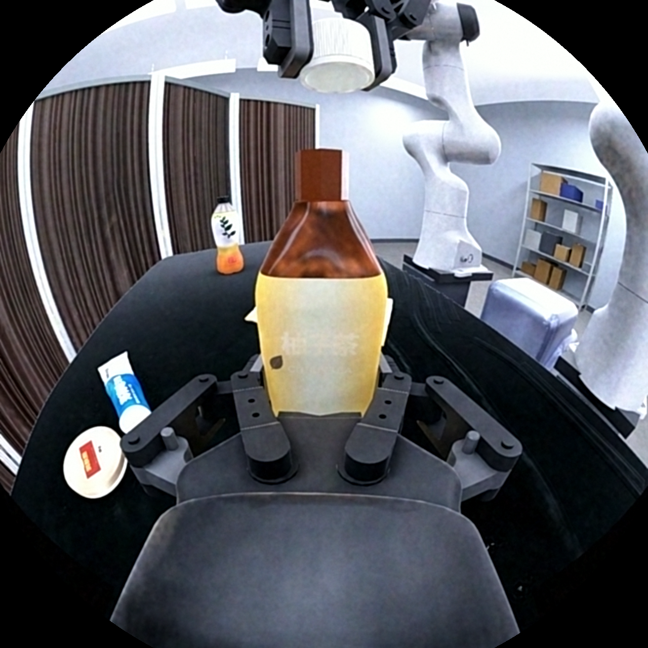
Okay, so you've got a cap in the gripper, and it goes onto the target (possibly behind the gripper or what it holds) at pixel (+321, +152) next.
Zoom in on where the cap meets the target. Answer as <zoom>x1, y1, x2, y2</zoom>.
<zoom>220, 0, 430, 210</zoom>
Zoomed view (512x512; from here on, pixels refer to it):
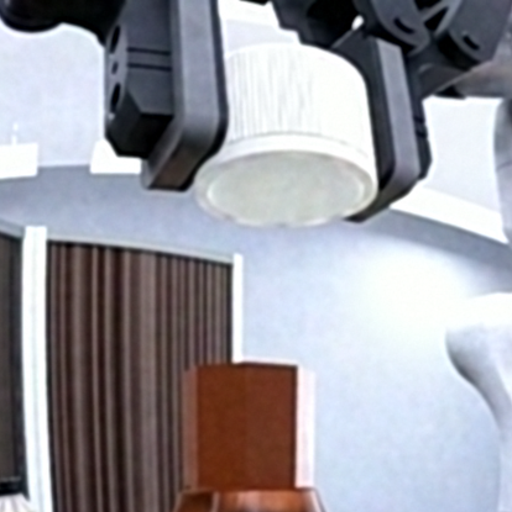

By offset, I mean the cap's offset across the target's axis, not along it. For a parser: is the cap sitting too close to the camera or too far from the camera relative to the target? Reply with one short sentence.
It is too close to the camera.

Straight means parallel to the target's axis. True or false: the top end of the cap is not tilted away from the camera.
False

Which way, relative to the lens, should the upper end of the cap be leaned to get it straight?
Toward the lens

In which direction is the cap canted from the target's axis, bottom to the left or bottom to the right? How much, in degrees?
Right, 2 deg

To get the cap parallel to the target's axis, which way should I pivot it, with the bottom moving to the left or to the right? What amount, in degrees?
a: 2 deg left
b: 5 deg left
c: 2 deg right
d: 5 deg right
a

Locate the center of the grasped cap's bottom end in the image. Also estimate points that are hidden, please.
(285, 192)

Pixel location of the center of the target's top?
(248, 371)

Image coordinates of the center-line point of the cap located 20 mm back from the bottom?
(279, 108)

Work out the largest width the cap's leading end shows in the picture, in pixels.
183 px

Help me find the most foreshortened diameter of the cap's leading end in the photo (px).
77 px

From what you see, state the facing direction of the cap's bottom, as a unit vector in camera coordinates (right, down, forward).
[0.04, 0.90, 0.44]

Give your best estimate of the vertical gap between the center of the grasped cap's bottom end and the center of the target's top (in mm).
32 mm

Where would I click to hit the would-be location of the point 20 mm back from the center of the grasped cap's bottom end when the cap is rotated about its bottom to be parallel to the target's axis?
(285, 103)

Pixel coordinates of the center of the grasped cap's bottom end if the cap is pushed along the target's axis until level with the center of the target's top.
(285, 361)
